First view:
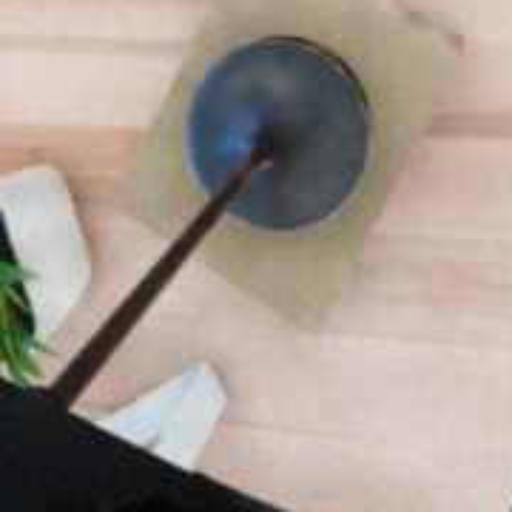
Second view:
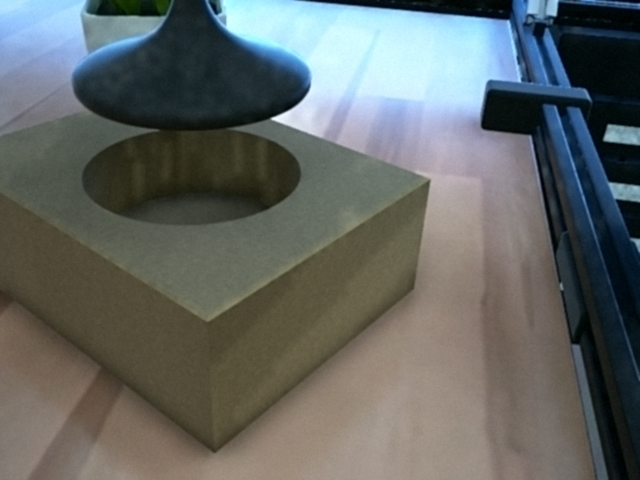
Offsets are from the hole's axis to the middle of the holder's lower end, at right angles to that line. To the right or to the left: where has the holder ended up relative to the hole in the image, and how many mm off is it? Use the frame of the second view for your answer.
To the right, 2 mm
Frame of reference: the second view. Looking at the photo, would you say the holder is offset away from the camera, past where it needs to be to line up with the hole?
No
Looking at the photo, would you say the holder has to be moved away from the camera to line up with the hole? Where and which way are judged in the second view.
Yes
